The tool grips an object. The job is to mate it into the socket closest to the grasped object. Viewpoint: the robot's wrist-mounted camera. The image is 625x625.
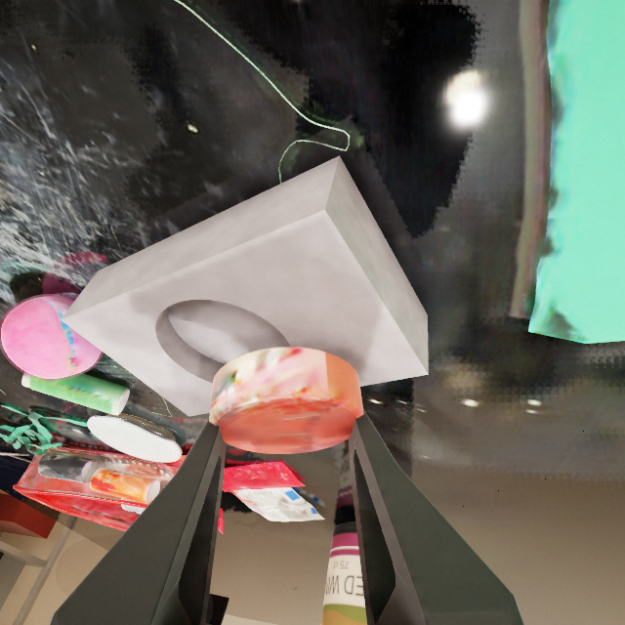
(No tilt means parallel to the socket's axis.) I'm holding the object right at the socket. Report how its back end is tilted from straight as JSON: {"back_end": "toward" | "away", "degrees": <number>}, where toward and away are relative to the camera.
{"back_end": "away", "degrees": 2}
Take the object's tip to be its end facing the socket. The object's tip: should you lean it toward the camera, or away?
away
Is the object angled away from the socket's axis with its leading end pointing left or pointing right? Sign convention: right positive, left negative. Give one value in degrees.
-14
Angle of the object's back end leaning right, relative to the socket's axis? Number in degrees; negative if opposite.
14
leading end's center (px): [286, 382]
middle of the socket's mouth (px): [225, 349]
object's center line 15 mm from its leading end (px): [287, 421]
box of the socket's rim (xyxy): [155, 299, 294, 389]
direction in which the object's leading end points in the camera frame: [-0.05, -0.80, 0.60]
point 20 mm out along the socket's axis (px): [207, 394]
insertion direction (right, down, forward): [0.17, -0.72, 0.67]
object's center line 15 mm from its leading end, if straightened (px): [277, 419]
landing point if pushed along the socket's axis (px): [292, 361]
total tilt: 14°
